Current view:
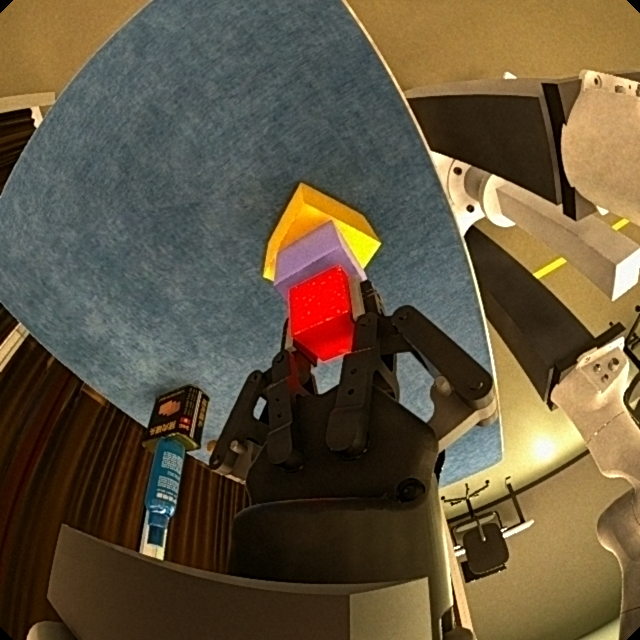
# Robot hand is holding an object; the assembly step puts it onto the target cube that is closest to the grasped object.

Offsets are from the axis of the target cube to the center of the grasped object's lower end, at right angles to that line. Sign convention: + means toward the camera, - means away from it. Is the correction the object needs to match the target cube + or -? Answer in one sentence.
The correction is -.
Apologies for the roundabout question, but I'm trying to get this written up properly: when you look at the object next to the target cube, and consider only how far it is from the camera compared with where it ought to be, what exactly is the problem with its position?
It's too close to the camera
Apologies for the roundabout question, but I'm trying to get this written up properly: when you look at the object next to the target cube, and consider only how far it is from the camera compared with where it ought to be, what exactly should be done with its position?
Move it farther from the camera
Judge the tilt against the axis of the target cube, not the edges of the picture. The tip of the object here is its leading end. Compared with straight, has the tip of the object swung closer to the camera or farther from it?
closer
